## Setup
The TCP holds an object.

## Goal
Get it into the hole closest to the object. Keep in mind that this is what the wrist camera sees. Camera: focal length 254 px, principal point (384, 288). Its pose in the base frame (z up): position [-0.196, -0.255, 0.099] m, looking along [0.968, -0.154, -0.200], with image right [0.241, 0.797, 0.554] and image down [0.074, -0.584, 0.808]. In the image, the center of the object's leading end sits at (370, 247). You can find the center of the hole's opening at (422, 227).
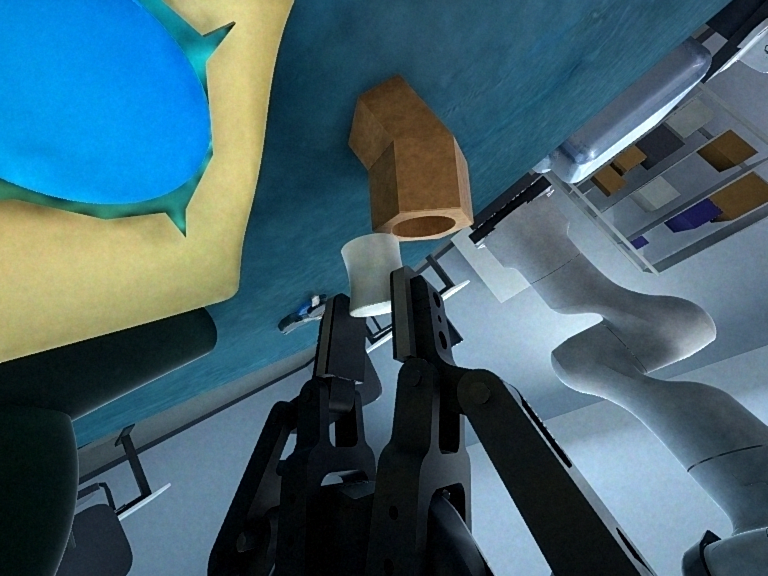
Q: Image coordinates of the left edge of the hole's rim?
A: (391, 230)

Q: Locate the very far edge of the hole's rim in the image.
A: (420, 237)

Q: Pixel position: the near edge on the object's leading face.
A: (365, 235)

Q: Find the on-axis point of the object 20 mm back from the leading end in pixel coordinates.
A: (378, 286)

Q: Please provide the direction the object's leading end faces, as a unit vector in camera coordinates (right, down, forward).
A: [-0.21, -0.95, 0.25]

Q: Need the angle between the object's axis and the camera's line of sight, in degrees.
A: 66.2

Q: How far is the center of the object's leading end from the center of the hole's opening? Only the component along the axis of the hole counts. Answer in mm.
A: 9 mm

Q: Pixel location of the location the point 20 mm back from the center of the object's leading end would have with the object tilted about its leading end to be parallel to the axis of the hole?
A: (373, 288)

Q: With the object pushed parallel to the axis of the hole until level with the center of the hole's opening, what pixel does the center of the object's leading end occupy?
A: (369, 230)

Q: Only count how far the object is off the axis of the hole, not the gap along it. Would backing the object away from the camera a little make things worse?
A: No

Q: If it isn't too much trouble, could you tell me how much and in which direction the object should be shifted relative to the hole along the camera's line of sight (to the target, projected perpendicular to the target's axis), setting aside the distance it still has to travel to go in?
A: 4 mm away from the camera

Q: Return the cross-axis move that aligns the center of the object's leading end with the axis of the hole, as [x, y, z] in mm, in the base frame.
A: [8.7, 21.9, 13.0]

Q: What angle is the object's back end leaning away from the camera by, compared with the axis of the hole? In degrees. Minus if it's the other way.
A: -8.5

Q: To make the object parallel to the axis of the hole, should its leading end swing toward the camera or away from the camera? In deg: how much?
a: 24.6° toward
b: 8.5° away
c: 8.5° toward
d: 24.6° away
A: c

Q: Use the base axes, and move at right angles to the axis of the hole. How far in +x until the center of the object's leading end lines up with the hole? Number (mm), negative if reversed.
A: 9

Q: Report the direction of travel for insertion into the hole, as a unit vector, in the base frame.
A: [0.00, 0.51, -0.86]

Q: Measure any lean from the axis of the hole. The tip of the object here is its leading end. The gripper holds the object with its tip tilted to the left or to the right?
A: The tip is tilted to the left.

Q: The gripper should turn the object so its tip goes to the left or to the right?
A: So the tip goes to the right.
